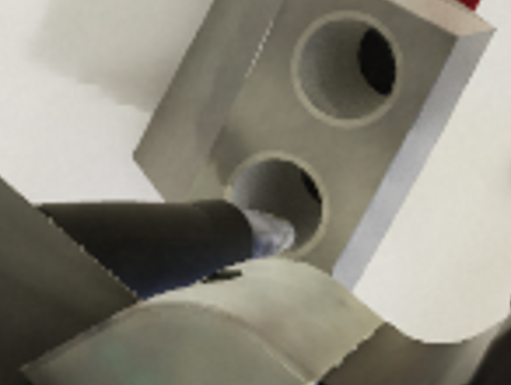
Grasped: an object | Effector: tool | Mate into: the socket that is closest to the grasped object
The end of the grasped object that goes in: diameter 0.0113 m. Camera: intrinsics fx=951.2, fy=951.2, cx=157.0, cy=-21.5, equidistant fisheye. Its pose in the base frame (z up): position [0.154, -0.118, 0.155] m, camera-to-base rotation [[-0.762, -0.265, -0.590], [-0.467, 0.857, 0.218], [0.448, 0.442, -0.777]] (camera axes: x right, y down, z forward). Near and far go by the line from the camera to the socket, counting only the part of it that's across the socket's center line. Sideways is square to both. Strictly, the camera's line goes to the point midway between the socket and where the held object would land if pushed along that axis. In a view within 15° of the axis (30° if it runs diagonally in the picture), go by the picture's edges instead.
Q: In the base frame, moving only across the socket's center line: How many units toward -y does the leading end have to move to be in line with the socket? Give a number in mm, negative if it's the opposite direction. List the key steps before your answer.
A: Move toward the bottom of the picture ≈ -4.0 mm, along [-0.44, 0.41, 0.80]
Move further from the camera ≈ -1.1 mm, along [0.19, 0.91, -0.36]
y: -4.0 × 0.41 + -1.1 × 0.91 = -2.6 mm
Answer: 2.6
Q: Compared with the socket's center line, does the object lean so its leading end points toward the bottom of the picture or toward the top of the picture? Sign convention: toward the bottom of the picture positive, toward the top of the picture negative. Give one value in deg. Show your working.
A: Leading end at (282, 233)
30 mm back along its center line: (172, 247)
If it were straight, that would be at (195, 288)
The difference has a component of 47.7 px toward the top of the picture
At about 8.33 px/mm, that's 47.7 / 8.33 = 5.7 mm
Its tail end leans asin(5.7 / 30) = 11° that way, so its leading end points toward the bottom of the picture
Answer: 11
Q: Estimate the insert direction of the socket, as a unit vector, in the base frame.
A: [-0.88, 0.00, -0.48]
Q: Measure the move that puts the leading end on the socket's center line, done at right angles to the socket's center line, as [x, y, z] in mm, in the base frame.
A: [1.5, -2.6, -2.8]
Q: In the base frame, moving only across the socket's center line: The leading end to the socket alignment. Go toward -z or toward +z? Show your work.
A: Move toward the bottom of the picture ≈ -4.0 mm, along [-0.44, 0.41, 0.80]
Move further from the camera ≈ -1.1 mm, along [0.19, 0.91, -0.36]
z: -4.0 × 0.8 + -1.1 × -0.36 = -2.8 mm
Answer: -z
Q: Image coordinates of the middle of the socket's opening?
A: (275, 206)
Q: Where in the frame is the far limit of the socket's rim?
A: (237, 229)
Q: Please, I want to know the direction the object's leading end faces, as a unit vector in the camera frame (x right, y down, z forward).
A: [0.55, 0.18, 0.82]
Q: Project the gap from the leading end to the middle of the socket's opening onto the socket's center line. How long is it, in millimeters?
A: 0.6 mm
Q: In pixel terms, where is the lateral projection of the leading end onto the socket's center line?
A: (274, 207)
